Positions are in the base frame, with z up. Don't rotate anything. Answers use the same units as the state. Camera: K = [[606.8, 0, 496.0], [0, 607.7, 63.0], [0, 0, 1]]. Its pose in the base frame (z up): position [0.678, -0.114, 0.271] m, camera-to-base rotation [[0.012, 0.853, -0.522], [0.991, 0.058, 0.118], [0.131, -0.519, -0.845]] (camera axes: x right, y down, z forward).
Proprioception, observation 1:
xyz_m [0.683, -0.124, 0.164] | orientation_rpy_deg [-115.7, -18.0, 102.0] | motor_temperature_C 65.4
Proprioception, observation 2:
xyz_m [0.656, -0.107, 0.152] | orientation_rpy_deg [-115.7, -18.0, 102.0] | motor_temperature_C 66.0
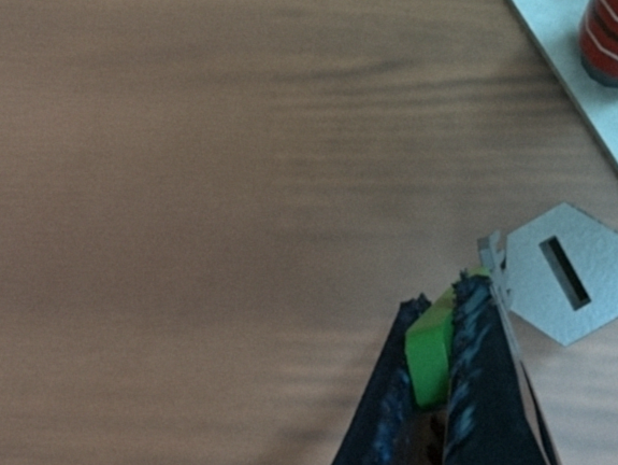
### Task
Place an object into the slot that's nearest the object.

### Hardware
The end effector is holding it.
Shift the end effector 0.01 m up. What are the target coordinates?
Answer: [0.656, -0.107, 0.162]
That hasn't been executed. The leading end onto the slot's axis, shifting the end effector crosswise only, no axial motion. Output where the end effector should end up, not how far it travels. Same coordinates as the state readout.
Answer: [0.662, -0.089, 0.157]
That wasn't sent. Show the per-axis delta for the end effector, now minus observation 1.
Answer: [-0.027, 0.017, -0.012]
